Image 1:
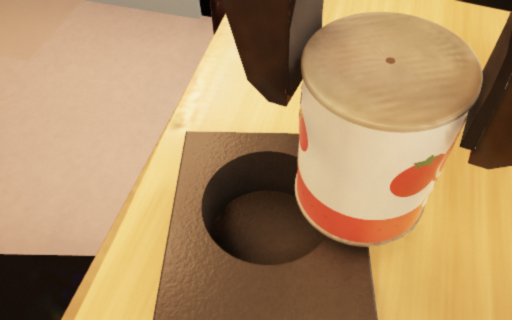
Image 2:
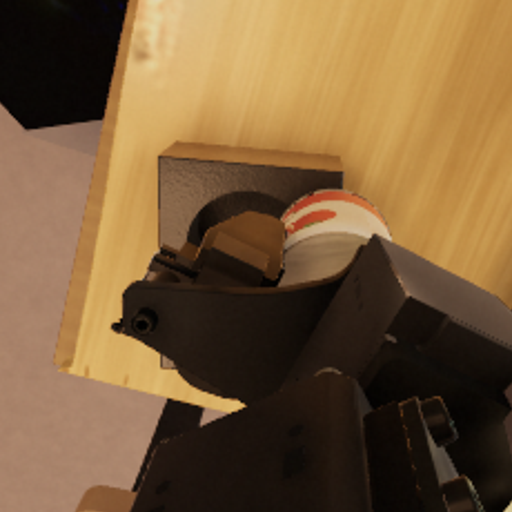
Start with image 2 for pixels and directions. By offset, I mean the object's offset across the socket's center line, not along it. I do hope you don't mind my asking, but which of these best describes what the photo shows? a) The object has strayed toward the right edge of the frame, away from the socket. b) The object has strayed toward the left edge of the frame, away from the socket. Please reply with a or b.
a

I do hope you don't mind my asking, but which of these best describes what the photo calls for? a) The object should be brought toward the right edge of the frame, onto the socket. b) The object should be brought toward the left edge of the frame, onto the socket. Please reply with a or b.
b

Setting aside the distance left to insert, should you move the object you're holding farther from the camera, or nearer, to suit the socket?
Farther
